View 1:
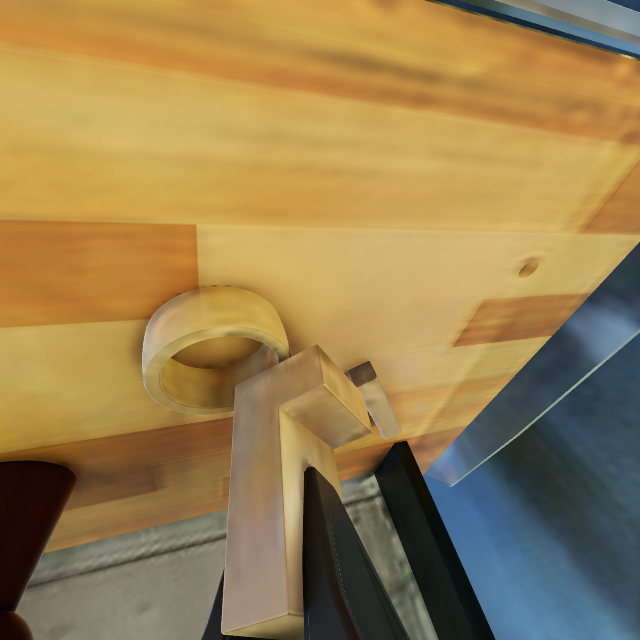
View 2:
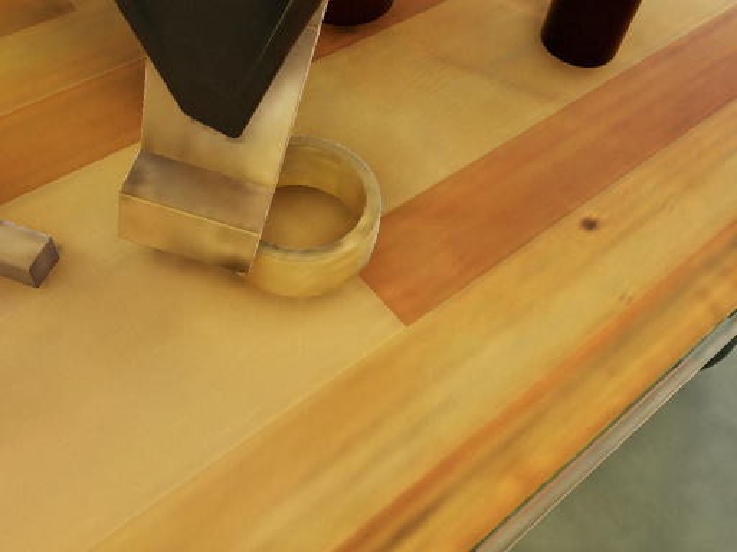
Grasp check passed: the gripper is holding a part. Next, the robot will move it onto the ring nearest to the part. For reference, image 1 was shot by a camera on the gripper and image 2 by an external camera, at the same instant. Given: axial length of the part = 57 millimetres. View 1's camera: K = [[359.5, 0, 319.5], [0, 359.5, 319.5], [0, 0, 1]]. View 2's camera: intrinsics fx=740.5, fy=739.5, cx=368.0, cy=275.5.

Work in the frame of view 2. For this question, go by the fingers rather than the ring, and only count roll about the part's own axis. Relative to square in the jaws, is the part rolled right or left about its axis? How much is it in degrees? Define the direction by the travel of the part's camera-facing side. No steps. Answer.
0°
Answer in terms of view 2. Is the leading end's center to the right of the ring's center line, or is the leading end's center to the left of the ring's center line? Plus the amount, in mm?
23.6 mm left
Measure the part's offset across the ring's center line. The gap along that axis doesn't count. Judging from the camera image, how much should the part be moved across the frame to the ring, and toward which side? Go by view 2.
23.6 mm toward the right
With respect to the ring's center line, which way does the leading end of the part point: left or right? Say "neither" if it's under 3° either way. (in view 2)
left
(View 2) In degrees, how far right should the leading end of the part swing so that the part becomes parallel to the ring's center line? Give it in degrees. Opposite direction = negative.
11
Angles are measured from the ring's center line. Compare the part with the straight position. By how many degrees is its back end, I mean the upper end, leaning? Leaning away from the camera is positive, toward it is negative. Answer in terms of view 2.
+3°
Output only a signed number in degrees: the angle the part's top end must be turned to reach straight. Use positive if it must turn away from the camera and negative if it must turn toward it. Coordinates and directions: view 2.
-3
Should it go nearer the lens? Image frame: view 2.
No
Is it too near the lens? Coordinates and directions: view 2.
Yes
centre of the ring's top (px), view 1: [222, 376]
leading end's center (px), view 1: [301, 389]
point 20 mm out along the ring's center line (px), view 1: [231, 440]
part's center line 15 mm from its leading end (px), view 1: [306, 431]
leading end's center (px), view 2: [200, 211]
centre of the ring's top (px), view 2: [299, 194]
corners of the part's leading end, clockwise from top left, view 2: [157, 151], [275, 187], [248, 276], [115, 238]
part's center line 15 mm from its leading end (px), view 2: [208, 166]
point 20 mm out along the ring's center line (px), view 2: [302, 137]
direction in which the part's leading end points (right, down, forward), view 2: [-0.29, 0.58, 0.76]
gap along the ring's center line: 3.8 mm
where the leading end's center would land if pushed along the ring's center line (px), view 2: [202, 221]
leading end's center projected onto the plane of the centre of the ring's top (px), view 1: [298, 379]
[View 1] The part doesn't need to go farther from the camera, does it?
No, it doesn't.
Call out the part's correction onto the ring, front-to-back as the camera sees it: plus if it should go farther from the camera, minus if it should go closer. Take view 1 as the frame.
-11.7 mm
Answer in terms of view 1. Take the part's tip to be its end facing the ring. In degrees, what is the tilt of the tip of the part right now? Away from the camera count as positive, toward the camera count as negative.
+6°
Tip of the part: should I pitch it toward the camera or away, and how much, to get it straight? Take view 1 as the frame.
Toward, 6°
